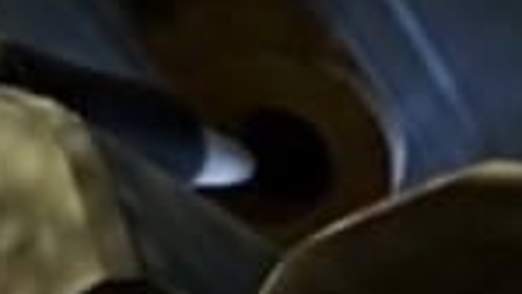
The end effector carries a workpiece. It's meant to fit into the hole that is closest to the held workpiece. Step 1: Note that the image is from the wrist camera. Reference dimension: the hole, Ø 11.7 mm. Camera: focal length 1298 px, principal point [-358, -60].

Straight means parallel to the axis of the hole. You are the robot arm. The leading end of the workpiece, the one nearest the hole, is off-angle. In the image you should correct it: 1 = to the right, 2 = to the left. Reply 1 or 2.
2
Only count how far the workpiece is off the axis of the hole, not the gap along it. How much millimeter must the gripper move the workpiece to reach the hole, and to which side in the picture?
1.7 mm to the right
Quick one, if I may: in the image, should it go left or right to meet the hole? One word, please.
right
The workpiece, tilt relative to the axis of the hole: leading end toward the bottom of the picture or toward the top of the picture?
Down
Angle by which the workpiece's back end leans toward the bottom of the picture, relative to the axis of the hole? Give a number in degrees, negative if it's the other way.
-8
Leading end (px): [240, 164]
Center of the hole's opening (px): [265, 164]
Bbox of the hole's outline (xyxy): [202, 106, 331, 224]
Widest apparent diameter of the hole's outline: 131 px
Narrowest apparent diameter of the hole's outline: 116 px
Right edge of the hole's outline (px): [331, 167]
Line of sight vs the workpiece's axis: 22 degrees
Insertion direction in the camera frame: [0.52, 0.09, 0.85]
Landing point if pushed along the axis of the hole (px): [246, 162]
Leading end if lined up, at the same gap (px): [260, 167]
